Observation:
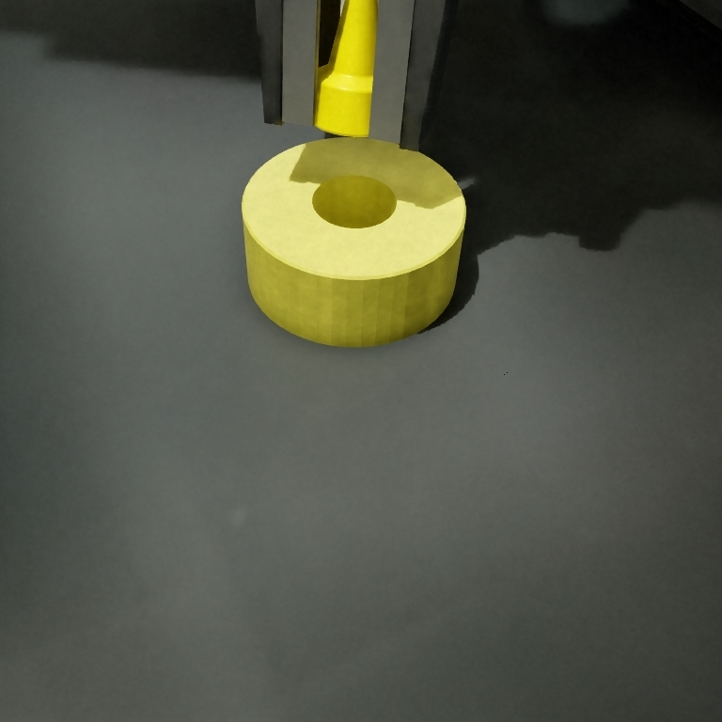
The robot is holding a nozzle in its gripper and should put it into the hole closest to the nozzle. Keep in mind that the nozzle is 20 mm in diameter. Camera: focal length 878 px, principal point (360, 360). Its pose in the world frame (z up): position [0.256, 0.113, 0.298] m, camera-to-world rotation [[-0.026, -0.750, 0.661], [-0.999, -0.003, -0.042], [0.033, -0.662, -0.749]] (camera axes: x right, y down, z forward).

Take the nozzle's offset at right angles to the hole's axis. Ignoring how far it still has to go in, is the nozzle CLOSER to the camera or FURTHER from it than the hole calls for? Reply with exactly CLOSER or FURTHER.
FURTHER
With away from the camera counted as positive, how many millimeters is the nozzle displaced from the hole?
9 mm
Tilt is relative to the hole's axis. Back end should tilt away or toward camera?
toward
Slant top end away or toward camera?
toward
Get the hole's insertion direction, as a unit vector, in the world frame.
[0.00, 0.00, -1.00]
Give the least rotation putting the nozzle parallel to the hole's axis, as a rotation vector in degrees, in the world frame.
[-4, -14, 0]
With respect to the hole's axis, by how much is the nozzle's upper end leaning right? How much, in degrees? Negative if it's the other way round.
3
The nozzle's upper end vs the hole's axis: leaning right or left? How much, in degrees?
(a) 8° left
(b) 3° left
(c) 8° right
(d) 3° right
d
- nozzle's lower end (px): (350, 123)
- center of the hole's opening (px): (354, 201)
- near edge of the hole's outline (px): (353, 228)
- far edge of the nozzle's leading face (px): (350, 109)
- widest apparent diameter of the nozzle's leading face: 83 px
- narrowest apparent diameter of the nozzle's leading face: 29 px
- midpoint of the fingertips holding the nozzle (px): (351, 109)
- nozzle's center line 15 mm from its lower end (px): (356, 59)
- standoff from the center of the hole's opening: 17 mm
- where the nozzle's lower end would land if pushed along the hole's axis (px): (349, 179)
